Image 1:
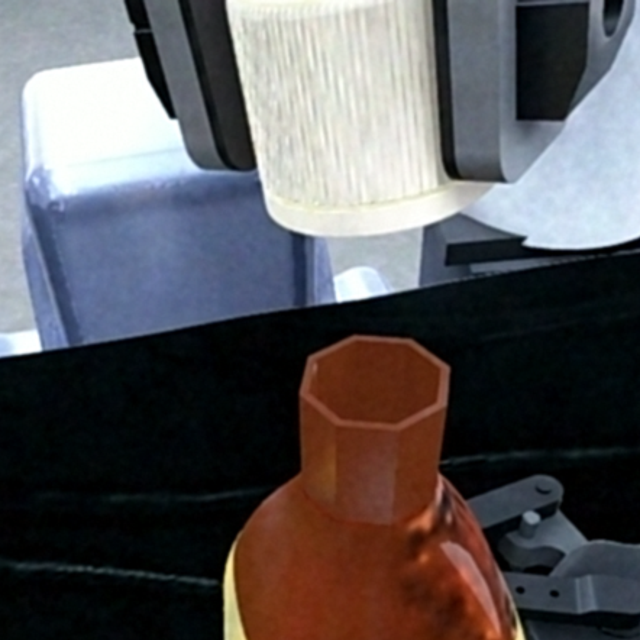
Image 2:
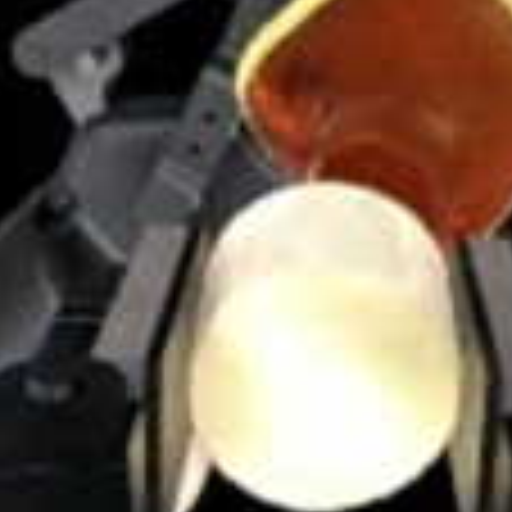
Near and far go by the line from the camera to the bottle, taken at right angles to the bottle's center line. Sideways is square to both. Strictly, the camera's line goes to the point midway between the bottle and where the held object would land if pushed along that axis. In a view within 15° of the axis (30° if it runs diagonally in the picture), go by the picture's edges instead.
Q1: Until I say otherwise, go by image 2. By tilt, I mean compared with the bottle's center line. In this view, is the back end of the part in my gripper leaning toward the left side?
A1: No
